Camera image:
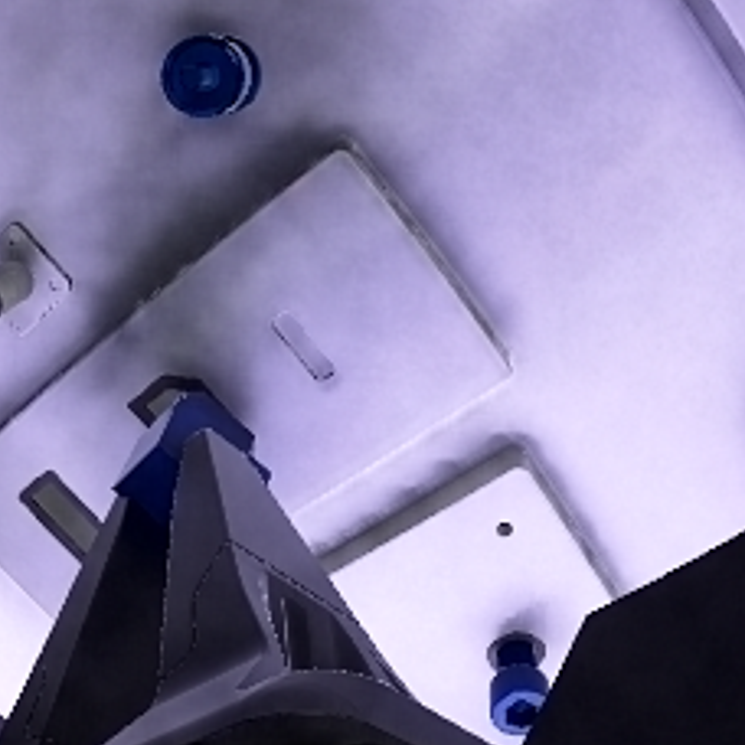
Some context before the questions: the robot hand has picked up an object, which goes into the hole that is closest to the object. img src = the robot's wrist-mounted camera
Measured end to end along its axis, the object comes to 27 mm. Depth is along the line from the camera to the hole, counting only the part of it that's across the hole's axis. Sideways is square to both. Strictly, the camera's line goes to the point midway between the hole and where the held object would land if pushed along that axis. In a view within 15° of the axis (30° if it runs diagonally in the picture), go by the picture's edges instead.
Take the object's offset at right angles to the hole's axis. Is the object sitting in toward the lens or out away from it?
in
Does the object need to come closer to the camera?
No.
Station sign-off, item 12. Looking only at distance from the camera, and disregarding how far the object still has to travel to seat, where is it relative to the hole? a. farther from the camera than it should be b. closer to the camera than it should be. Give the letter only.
b
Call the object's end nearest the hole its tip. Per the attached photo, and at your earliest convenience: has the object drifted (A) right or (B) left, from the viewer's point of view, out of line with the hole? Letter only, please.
A
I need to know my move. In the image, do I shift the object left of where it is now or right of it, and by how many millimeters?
Left of it, 3.5 mm
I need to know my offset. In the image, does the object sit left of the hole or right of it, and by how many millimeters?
Right of it, 3.5 mm
